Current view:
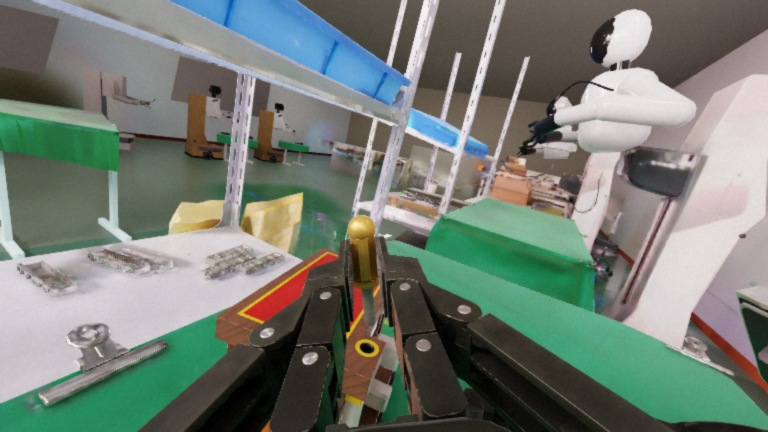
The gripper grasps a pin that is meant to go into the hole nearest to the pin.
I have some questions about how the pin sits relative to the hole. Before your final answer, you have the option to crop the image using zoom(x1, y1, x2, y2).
zoom(320, 240, 440, 360)
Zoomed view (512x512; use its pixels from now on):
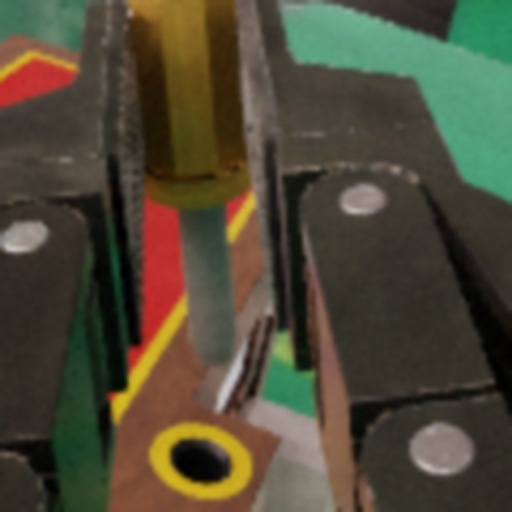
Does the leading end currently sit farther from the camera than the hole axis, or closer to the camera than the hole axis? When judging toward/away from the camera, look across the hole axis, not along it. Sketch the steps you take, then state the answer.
Leading end at [215, 358], hole at [201, 460]
Gap along the axis ≈ 12.5 mm
Pushed straight in, it lands at [196, 440]
Its miss has a component of 17.3 px farther from the camera
Scale that way ≈ 5.41 px/mm
Offset = 17.3 / 5.41 = 3.2 mm
=> farther
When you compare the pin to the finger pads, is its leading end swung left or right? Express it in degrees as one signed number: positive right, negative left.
0
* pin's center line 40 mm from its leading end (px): [187, 59]
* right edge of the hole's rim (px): [229, 467]
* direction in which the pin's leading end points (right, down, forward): [0.07, 0.97, 0.23]
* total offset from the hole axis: 3.4 mm
